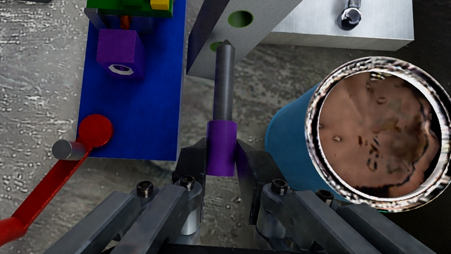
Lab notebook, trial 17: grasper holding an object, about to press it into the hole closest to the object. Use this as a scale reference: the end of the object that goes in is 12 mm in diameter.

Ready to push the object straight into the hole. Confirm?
Not yet. Shift the object 8.4 mm right and 3.6 mm closer to the camera. Then push it straight in.
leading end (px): (226, 40)
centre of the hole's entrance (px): (240, 19)
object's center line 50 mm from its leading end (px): (222, 117)
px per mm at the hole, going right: 1.6
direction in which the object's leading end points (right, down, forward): [0.06, -0.99, 0.09]
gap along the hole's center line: 11.3 mm
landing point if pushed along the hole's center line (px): (227, 23)
